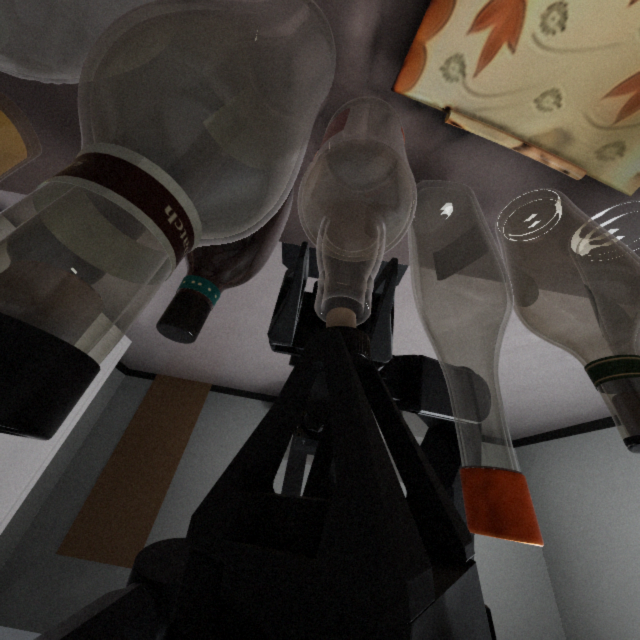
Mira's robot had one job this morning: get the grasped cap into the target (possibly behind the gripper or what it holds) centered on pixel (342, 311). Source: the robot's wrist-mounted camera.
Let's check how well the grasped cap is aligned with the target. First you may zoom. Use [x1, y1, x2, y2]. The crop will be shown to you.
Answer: [290, 280, 390, 380]
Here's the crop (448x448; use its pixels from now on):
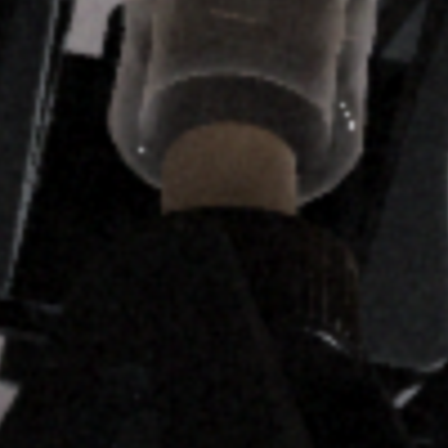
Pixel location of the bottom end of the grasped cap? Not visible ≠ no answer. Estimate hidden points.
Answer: (229, 158)
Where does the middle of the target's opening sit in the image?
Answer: (233, 139)
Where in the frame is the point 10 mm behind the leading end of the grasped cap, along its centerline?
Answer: (228, 231)
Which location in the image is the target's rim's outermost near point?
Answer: (241, 75)
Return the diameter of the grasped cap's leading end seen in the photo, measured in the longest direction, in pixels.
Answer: 132 px
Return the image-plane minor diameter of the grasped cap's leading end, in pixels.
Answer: 74 px
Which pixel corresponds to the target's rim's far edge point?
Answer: (226, 195)
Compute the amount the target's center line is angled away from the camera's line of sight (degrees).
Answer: 52 degrees
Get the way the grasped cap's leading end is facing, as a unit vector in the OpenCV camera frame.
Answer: [0.06, -0.83, 0.55]
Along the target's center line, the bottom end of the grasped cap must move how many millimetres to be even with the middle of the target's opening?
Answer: 2.9 mm
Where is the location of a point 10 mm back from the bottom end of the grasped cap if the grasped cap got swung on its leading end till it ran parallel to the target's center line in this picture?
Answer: (220, 229)
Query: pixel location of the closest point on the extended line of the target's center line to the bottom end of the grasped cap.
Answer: (230, 158)
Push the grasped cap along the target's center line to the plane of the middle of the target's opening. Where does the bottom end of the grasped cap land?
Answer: (231, 138)
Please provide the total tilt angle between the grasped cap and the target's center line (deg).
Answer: 6 degrees
